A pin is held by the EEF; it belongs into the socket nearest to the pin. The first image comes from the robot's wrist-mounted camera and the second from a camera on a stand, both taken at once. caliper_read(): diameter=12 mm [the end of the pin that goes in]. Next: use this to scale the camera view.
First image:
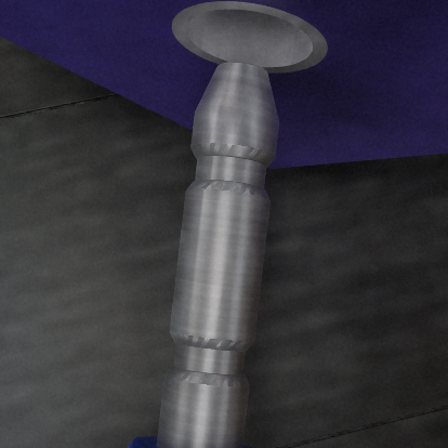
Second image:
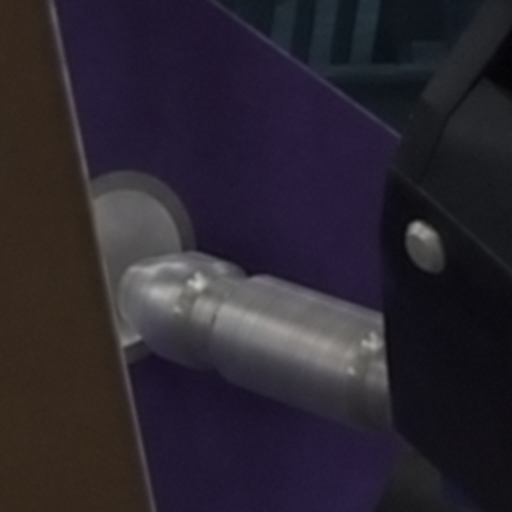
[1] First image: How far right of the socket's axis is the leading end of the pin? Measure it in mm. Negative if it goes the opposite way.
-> -0.3
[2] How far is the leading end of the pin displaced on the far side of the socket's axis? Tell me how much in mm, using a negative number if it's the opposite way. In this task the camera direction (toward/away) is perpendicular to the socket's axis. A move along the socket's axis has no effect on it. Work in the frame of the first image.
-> +1.9
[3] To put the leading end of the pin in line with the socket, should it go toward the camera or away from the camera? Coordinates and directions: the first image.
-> toward
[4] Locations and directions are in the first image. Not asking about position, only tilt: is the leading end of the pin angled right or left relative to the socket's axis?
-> left
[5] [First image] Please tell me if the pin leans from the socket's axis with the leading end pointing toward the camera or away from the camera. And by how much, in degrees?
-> toward, 6°
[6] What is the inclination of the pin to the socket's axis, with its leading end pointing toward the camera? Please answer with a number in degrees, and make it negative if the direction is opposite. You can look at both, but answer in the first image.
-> +6
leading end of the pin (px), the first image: (242, 68)
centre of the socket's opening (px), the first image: (249, 40)
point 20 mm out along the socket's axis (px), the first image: (227, 179)
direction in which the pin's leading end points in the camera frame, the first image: [0.11, -0.99, 0.01]
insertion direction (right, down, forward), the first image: [0.15, -0.98, 0.12]
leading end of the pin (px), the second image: (140, 290)
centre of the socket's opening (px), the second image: (119, 269)
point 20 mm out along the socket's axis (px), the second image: (234, 295)
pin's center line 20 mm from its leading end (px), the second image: (265, 334)
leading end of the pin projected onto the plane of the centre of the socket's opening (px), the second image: (121, 286)
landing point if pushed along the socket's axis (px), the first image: (246, 45)
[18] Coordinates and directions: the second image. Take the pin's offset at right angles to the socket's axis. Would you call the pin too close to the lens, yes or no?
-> No
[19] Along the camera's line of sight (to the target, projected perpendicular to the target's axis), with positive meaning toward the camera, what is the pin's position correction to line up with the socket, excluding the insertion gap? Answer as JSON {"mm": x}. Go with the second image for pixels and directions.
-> {"mm": 0.7}
